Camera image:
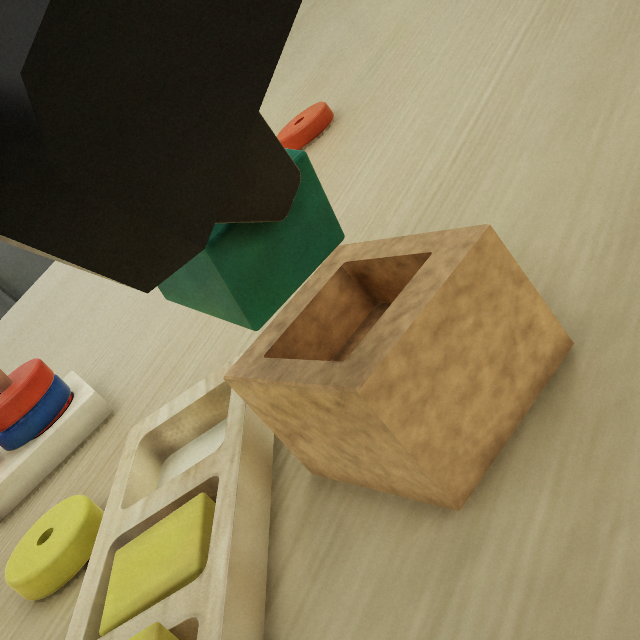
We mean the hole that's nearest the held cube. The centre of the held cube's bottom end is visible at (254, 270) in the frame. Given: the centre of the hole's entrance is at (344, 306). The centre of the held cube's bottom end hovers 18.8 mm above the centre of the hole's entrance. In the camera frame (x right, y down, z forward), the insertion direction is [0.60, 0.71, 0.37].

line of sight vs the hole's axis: 67.9°
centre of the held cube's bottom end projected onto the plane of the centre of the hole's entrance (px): (303, 327)
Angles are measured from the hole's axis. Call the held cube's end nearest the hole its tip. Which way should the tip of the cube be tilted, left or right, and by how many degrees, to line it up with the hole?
Right, 9.9 degrees
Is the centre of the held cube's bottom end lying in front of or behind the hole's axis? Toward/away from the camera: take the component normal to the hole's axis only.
behind
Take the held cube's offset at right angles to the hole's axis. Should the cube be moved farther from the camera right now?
No
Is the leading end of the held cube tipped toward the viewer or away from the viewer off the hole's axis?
away
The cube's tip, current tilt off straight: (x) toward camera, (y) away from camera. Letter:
y
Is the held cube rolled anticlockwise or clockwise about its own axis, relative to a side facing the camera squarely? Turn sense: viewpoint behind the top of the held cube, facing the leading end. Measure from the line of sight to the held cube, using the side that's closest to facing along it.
anticlockwise
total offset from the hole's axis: 12 mm
